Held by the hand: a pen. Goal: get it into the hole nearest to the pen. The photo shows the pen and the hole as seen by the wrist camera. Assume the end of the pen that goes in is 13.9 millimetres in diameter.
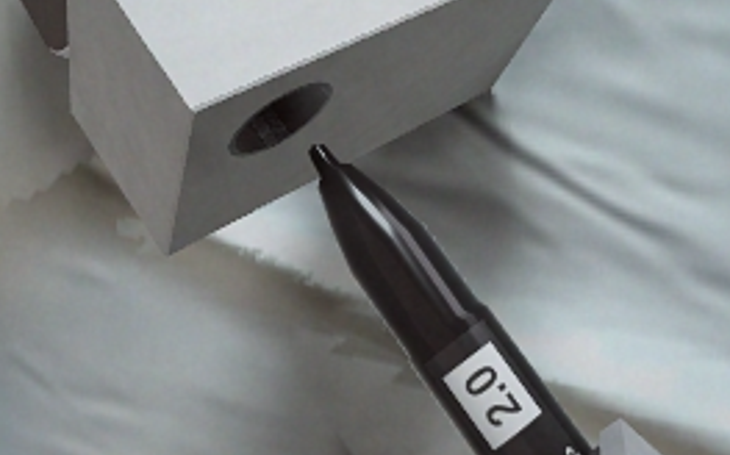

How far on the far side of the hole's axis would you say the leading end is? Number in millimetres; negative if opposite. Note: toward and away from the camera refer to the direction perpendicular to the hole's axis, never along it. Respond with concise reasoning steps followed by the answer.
Leading end at (311, 144), hole at (281, 120)
Gap along the axis ≈ 6.3 mm
Pushed straight in, it lands at (290, 113)
Its miss has a component of 0.4 px nearer to the camera
Scale that way ≈ 2.07 px/mm
Offset = 0.4 / 2.07 = 0.2 mm
Answer: -0.2
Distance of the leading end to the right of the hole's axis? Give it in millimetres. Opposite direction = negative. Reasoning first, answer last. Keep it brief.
Leading end at (311, 144), hole at (281, 120)
Gap along the axis ≈ 6.3 mm
Pushed straight in, it lands at (290, 113)
Its miss has a component of 10.7 px to the right
Scale that way ≈ 6.18 px/mm
Offset = 10.7 / 6.18 = 1.7 mm
Answer: +1.7
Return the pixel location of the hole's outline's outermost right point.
(326, 90)
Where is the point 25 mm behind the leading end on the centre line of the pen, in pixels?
(400, 267)
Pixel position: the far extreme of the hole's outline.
(291, 134)
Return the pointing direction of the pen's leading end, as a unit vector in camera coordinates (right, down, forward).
[-0.60, -0.78, 0.18]
